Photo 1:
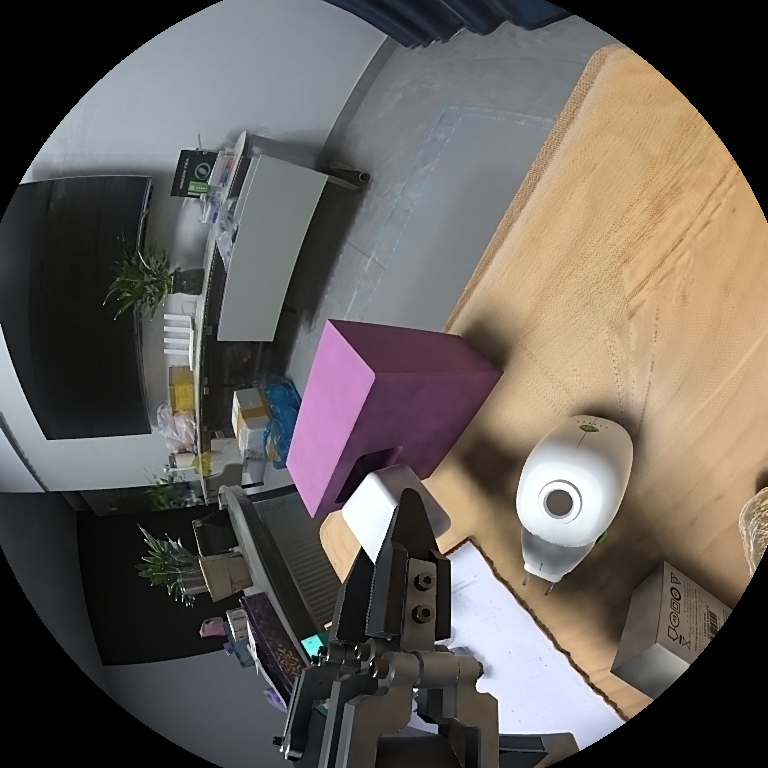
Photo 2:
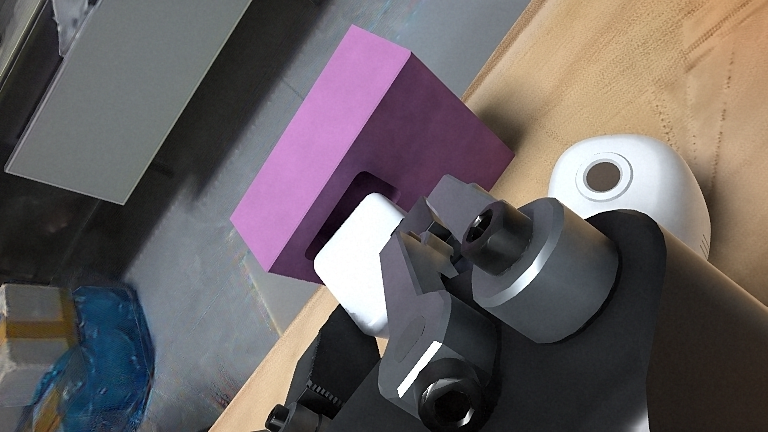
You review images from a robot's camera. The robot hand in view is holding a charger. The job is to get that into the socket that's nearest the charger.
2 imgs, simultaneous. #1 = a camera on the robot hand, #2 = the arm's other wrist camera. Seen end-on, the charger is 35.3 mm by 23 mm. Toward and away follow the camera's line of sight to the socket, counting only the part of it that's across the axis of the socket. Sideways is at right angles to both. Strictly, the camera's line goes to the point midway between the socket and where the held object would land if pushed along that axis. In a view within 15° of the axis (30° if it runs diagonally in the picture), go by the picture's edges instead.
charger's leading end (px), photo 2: (355, 233)
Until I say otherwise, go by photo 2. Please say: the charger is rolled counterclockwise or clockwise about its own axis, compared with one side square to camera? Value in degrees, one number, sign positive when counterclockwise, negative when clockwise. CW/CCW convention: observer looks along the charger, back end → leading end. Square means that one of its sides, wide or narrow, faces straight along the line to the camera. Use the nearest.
11.8
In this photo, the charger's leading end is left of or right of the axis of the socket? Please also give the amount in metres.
left, 0.0023 m
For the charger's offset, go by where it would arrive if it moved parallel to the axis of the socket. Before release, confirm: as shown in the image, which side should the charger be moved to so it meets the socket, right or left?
Right
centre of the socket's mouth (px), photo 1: (368, 476)
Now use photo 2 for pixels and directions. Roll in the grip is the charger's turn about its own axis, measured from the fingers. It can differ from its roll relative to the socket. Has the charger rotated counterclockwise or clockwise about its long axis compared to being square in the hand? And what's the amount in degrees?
clockwise, 6.7°
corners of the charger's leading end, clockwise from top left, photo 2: (368, 188), (398, 210), (345, 273), (309, 259)
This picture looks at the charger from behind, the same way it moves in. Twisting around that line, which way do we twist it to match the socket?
Counterclockwise.
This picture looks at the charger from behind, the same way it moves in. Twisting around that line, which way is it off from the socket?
Clockwise.
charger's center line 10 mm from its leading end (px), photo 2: (371, 250)
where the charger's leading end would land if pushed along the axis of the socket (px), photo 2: (350, 228)
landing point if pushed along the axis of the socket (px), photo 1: (366, 479)
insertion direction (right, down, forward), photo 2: [-0.57, -0.51, 0.65]
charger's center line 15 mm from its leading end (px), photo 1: (388, 511)
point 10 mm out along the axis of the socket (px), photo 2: (369, 238)
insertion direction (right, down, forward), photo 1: [-0.53, -0.61, 0.58]
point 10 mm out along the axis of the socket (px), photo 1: (379, 493)
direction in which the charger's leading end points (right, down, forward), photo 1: [-0.56, -0.64, 0.53]
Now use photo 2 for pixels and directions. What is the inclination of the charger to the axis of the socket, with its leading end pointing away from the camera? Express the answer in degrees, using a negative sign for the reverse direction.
-3.7
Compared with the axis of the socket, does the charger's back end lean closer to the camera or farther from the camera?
farther
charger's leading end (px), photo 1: (369, 485)
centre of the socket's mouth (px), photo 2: (354, 223)
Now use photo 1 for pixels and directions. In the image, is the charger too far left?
Yes
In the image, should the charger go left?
No
